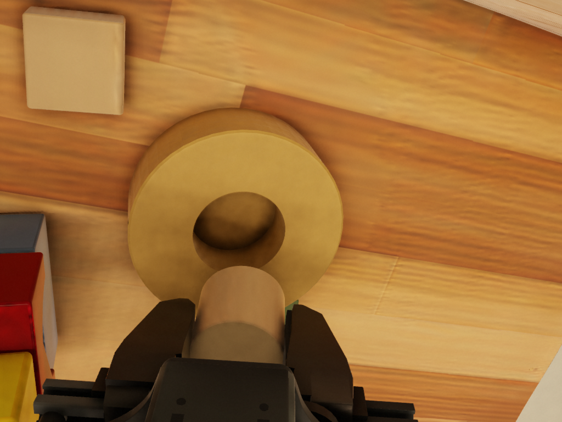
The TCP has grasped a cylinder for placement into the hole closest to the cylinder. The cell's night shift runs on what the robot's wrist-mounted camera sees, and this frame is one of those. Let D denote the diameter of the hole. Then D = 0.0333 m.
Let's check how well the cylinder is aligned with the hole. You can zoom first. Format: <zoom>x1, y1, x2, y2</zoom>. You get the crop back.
<zoom>140, 140, 390, 390</zoom>
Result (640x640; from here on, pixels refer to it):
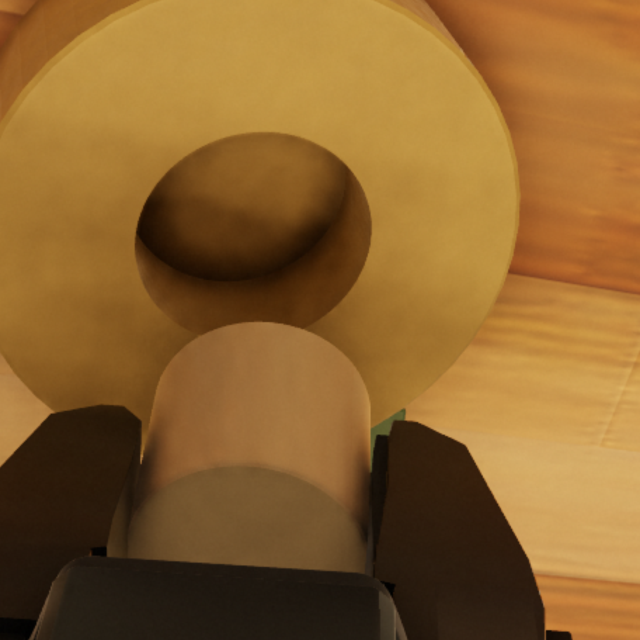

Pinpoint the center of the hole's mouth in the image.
(255, 240)

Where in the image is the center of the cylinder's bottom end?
(263, 408)

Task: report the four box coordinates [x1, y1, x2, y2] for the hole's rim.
[135, 132, 371, 342]

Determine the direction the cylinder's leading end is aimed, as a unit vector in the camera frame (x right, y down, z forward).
[0.01, -0.49, 0.87]

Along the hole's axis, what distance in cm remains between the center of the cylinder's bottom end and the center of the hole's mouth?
1.62 cm

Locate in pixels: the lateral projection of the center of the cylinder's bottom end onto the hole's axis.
(274, 300)

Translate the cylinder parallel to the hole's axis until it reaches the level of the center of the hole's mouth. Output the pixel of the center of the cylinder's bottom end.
(245, 344)

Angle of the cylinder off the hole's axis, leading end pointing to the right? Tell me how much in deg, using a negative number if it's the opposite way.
13

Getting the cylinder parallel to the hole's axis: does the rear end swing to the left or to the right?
Right

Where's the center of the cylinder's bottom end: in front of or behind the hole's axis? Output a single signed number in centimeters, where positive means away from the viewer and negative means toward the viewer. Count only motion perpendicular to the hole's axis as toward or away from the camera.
1.60

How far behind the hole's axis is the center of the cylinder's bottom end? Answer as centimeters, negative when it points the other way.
1.60
